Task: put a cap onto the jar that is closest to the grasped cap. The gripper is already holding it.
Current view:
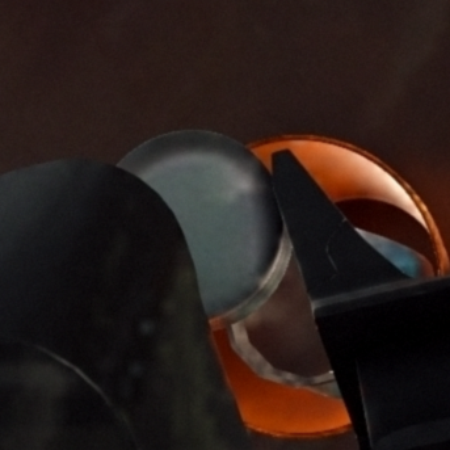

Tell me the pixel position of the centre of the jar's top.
[295, 307]
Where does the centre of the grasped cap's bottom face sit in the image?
[198, 237]
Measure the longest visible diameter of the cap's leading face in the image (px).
191
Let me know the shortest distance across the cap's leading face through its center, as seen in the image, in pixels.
179
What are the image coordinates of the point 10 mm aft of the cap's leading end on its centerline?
[187, 226]
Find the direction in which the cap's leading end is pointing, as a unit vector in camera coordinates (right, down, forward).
[0.19, 0.26, 0.95]
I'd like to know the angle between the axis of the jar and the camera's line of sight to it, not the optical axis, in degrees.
16
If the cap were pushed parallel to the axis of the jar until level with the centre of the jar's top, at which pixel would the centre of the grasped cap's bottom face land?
[220, 240]
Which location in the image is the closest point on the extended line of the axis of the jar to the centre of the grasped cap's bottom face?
[278, 308]
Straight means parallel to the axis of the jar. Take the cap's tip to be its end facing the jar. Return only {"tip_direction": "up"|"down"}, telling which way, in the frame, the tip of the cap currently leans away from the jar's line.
{"tip_direction": "down"}
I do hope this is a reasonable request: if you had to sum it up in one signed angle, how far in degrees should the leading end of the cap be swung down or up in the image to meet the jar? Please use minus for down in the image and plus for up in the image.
+10°
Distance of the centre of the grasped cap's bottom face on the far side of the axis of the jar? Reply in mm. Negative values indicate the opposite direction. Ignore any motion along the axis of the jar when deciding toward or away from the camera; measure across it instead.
19.1
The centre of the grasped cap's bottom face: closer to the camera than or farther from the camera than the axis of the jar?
Farther
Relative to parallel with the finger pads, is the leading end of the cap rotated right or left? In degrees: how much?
1 deg left
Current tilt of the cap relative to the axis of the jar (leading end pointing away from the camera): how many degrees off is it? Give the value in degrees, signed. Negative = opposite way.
7
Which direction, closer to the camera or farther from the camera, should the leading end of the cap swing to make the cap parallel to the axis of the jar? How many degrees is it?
7 deg closer
